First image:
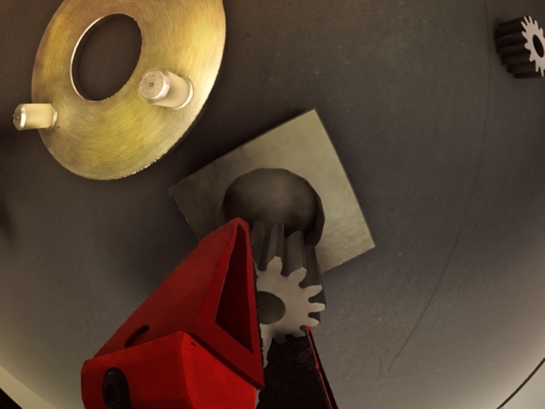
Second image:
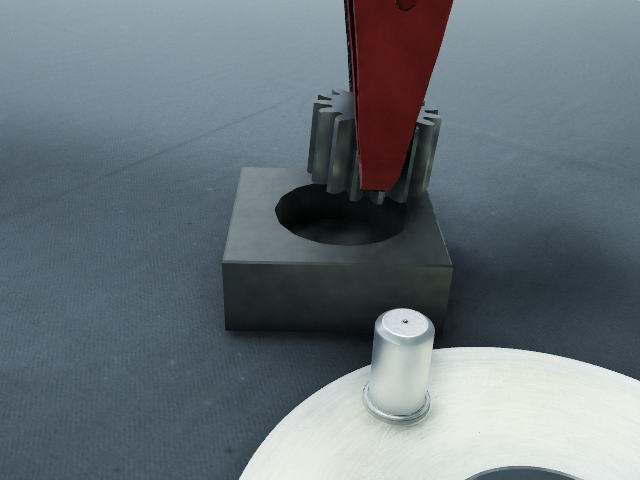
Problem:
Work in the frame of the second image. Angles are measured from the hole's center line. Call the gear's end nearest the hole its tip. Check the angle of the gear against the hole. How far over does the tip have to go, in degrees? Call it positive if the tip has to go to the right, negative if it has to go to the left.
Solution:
+4°
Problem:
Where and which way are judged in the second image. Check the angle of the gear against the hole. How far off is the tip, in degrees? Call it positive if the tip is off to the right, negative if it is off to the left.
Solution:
-4°
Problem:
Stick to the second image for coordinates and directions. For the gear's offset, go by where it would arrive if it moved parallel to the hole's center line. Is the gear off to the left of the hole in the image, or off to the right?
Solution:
It's off to the right.
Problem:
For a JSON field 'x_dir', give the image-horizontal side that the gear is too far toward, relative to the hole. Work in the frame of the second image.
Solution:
right
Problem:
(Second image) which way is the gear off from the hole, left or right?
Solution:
right
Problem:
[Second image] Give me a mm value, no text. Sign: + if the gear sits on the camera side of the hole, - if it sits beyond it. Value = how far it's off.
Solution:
-15.6
